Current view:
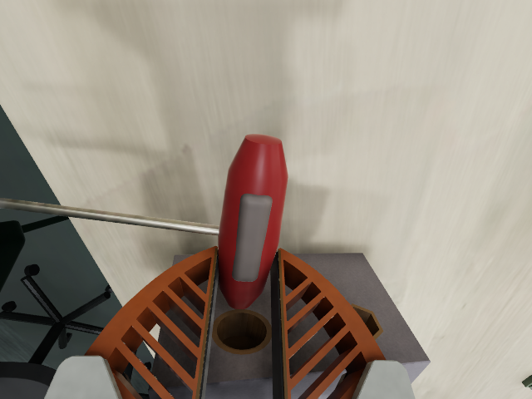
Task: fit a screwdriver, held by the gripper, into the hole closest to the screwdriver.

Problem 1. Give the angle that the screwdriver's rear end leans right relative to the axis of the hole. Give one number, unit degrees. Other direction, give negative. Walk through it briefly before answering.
Leading end at (239,302)
50 mm back along its center line: (251,222)
If it were straight, that would be at (248,221)
The difference has a component of 2.5 px right
At about 2.56 px/mm, that's 2.5 / 2.56 = 1.0 mm
Its rear end leans asin(1.0 / 50) = 1° that way, so its leading end points left
=> 1

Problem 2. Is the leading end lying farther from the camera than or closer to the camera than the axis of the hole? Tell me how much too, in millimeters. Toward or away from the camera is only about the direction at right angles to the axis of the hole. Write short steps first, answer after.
Leading end at (239,302), hole at (242,330)
Gap along the axis ≈ 11.9 mm
Pushed straight in, it lands at (237,317)
Its miss has a component of 12.3 px farther from the camera
Scale that way ≈ 1.85 px/mm
Offset = 12.3 / 1.85 = 6.6 mm
=> Farther, 6.6 mm

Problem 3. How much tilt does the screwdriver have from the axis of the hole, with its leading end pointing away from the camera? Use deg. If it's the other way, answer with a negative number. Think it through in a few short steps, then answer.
If it were straight, the screwdriver would be seen about 36° from end-on
It's seen about 36° from end-on
Its rear end leans 36 - 36 = 0°
=> 0
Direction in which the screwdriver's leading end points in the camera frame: [-0.15, 0.83, 0.53]
